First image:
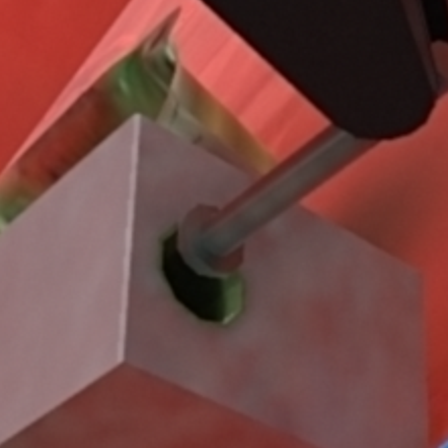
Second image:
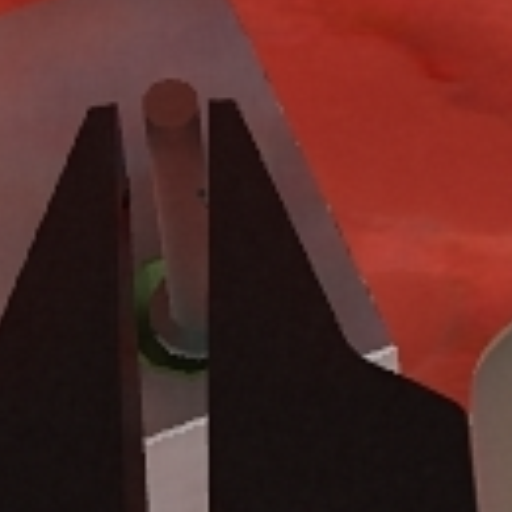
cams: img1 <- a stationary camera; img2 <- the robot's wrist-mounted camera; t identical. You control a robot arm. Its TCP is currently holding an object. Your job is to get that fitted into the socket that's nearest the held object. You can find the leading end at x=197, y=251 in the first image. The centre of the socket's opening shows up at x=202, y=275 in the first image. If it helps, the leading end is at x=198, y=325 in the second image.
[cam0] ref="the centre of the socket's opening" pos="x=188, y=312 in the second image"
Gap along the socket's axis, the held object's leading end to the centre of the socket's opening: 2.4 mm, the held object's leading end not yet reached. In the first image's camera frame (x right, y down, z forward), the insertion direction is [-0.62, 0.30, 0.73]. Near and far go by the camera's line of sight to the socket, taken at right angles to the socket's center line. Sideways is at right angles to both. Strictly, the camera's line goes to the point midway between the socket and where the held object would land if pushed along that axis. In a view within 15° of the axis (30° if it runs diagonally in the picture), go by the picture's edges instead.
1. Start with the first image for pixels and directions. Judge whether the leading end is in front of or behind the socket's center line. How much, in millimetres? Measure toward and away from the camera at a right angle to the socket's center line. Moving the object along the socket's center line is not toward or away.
in front, 1.5 mm
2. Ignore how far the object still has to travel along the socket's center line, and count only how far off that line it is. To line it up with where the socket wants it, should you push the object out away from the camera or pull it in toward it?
Push out
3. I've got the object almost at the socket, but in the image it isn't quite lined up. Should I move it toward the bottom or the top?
bottom
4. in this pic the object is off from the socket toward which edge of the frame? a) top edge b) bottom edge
a
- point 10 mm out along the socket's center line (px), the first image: x=279, y=221
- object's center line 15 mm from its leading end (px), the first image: x=316, y=162
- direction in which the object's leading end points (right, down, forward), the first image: [-0.60, 0.30, 0.75]
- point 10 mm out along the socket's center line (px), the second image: x=176, y=238
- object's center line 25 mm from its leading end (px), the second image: x=174, y=135
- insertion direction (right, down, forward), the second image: [0.10, 0.60, 0.79]
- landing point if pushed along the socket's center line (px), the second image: x=200, y=342
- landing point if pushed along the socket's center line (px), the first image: x=180, y=263
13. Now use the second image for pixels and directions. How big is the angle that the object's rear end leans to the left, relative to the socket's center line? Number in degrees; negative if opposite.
-1
